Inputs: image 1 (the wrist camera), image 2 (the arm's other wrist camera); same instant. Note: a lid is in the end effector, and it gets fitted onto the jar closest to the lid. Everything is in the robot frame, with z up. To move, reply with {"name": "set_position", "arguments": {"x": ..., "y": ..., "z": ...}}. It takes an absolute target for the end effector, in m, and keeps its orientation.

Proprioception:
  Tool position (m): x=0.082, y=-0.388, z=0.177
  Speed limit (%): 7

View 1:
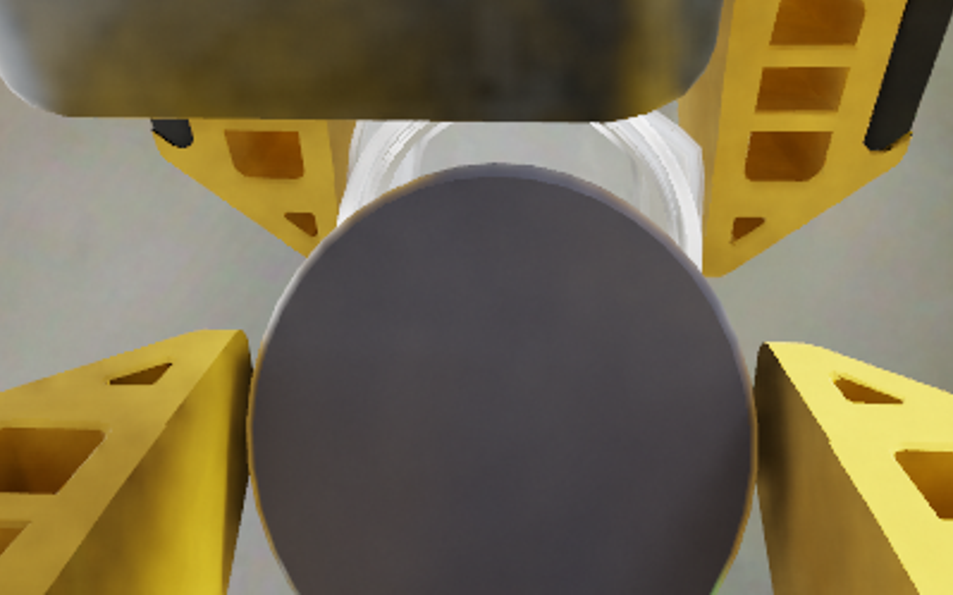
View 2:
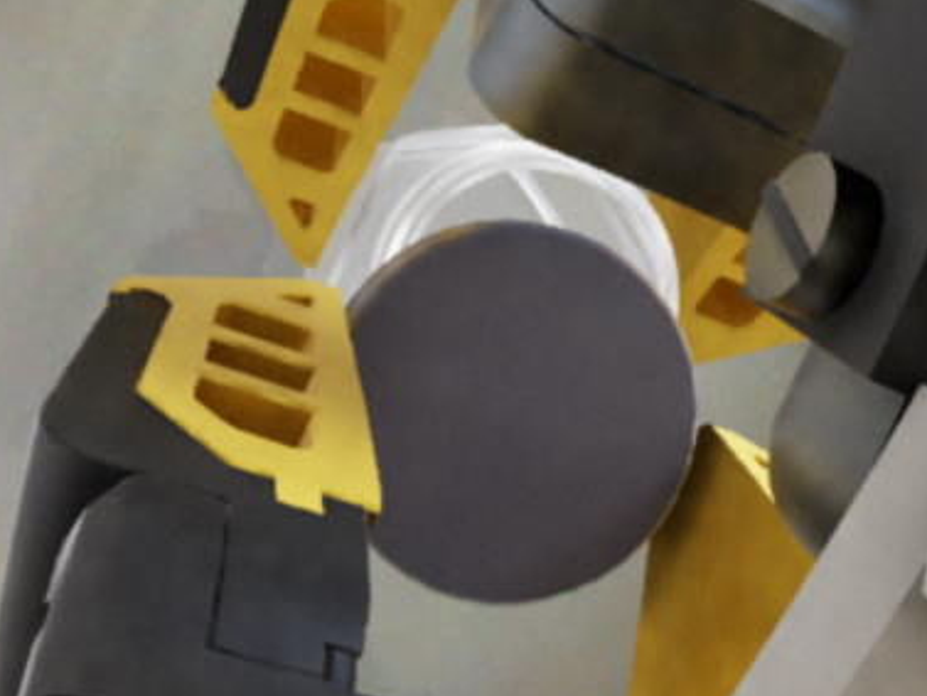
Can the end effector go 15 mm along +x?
{"name": "set_position", "arguments": {"x": 0.097, "y": -0.388, "z": 0.177}}
